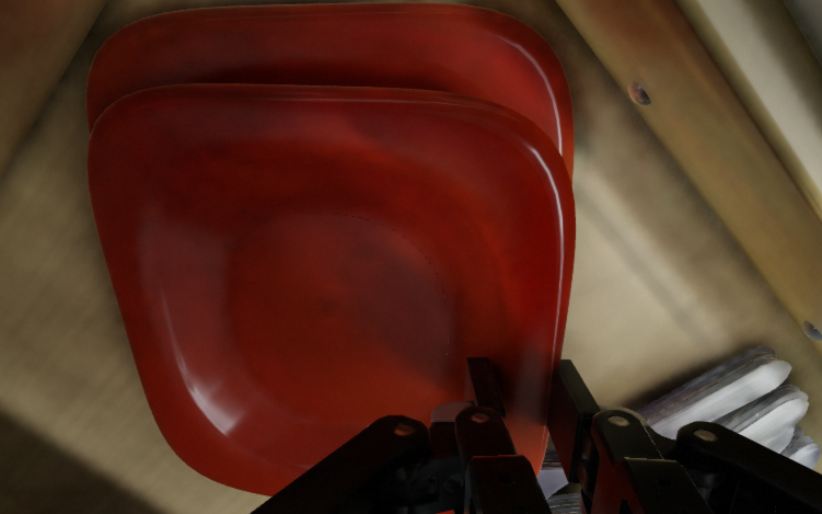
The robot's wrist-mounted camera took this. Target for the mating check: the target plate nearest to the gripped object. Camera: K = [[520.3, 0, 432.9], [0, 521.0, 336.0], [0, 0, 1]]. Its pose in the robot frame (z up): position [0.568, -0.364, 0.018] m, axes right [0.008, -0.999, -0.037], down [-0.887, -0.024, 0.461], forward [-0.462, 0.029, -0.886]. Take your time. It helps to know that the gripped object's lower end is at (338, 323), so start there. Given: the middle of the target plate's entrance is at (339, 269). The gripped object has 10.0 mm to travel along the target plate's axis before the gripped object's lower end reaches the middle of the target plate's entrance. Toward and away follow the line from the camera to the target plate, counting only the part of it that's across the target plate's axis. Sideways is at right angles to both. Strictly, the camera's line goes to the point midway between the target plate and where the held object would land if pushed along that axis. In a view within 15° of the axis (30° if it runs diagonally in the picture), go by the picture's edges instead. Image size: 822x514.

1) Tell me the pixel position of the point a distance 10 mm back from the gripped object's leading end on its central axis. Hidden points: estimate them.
(328, 337)
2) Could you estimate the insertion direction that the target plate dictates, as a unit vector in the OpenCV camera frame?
[0.04, -0.46, 0.89]
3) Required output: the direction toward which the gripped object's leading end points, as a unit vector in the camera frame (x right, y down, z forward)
[0.19, -0.46, 0.87]
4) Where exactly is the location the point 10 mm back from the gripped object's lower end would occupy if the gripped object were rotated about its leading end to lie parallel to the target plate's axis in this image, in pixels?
(332, 337)
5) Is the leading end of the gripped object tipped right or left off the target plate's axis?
Right
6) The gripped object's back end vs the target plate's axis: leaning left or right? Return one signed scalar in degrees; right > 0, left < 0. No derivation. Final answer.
-7
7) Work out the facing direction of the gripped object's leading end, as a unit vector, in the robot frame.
[0.01, -0.15, -0.99]
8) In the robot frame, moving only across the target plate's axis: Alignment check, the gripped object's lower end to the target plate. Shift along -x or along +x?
+x
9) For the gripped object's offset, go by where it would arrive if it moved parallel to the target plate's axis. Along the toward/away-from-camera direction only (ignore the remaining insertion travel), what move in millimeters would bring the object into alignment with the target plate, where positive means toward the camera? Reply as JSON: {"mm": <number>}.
{"mm": 14.2}
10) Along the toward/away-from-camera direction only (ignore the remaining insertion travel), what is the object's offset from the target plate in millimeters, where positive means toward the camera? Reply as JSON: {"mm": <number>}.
{"mm": -14.2}
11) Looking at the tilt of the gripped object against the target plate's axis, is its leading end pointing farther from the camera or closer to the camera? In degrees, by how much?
4° closer
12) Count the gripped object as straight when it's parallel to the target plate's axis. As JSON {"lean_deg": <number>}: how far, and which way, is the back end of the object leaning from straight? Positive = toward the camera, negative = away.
{"lean_deg": -4}
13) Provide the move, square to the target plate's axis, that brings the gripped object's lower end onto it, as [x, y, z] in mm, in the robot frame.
[16.5, 0.6, 0.0]
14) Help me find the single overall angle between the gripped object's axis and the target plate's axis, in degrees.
9
